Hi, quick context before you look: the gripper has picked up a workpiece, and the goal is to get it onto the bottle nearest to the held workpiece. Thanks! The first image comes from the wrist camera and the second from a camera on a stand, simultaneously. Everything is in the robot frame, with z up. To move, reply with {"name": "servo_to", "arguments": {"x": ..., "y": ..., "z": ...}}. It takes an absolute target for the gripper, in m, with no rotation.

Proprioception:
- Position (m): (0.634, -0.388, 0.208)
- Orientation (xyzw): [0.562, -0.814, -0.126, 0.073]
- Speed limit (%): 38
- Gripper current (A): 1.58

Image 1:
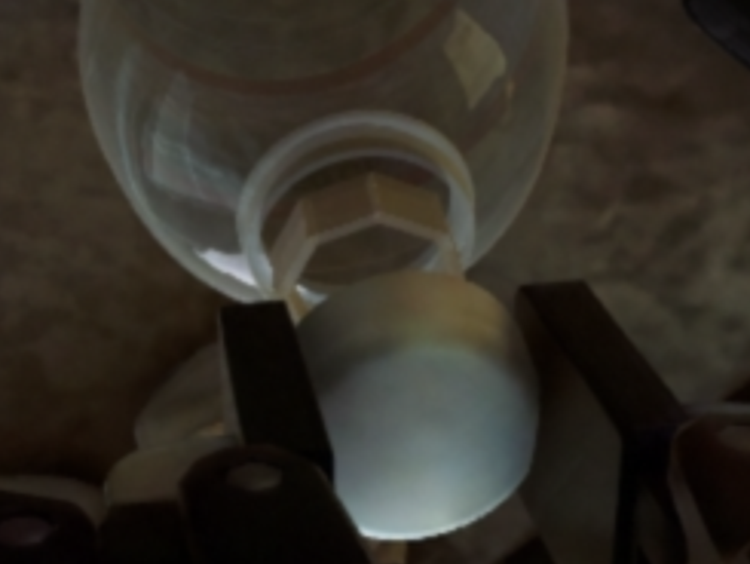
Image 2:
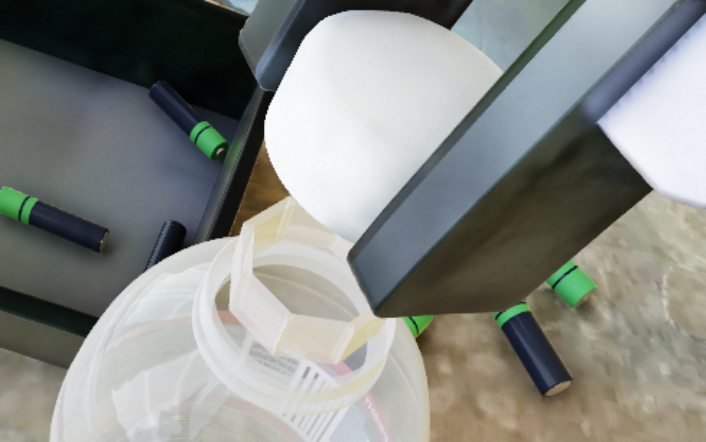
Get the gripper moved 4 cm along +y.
{"name": "servo_to", "arguments": {"x": 0.634, "y": -0.348, "z": 0.208}}
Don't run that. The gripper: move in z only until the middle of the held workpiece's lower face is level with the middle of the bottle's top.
{"name": "servo_to", "arguments": {"x": 0.634, "y": -0.388, "z": 0.190}}
